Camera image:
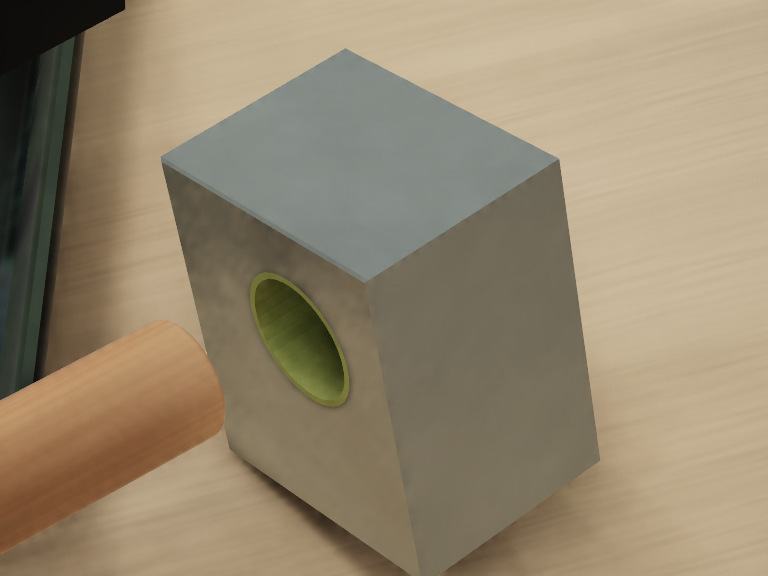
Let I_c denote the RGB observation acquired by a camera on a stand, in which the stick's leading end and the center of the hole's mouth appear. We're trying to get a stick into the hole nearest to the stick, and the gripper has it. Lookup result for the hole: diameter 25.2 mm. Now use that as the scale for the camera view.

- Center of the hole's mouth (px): (298, 339)
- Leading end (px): (188, 375)
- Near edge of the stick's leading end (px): (213, 360)
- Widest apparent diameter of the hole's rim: 138 px
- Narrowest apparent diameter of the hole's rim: 58 px
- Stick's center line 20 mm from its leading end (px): (98, 424)
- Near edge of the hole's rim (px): (324, 324)
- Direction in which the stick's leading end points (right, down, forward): [0.76, -0.41, 0.50]
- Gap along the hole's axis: 21.6 mm
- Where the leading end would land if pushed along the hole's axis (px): (281, 317)
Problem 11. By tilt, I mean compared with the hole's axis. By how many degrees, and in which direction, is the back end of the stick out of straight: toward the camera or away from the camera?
3°, toward the camera
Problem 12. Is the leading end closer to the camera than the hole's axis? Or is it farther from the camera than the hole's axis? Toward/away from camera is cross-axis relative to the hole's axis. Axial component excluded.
Farther
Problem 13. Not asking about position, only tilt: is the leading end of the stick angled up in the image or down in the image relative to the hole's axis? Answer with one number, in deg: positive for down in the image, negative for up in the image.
4
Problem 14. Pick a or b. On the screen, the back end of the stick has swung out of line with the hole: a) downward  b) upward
b
